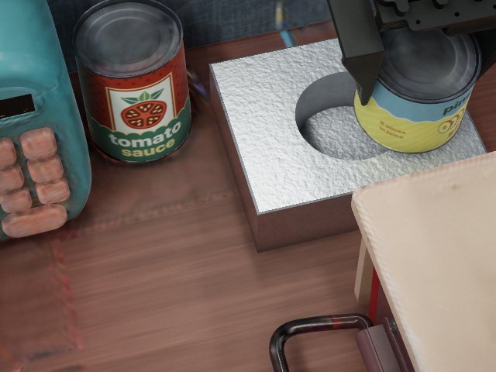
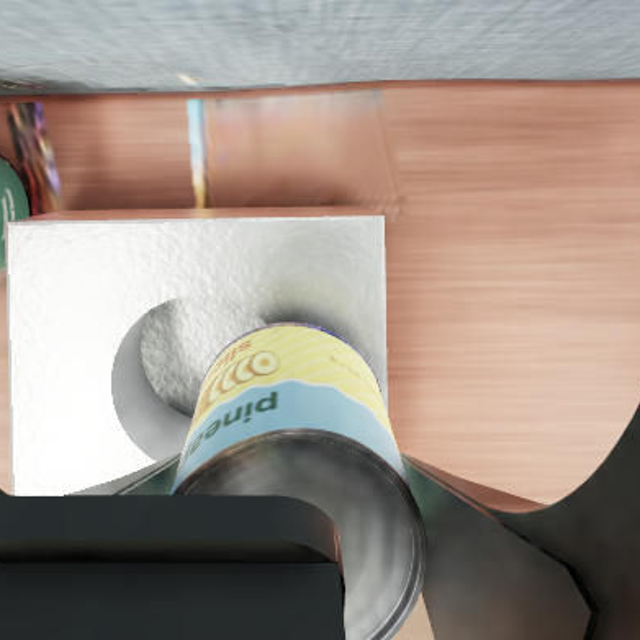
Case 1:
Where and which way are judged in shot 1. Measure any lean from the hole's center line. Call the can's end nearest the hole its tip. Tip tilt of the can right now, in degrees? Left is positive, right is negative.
+3°

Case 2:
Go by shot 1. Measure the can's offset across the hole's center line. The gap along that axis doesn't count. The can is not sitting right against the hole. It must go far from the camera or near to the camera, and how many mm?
Near to the camera, by 7.7 mm.

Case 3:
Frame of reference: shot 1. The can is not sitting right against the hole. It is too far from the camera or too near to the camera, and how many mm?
Too far from the camera, by 7.7 mm.

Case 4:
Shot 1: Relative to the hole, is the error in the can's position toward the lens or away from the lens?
Away from the lens

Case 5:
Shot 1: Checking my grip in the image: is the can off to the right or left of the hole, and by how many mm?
Right, 32.6 mm

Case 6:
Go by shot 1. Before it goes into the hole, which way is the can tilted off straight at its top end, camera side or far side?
Camera side

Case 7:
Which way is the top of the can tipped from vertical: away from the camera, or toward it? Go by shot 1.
toward
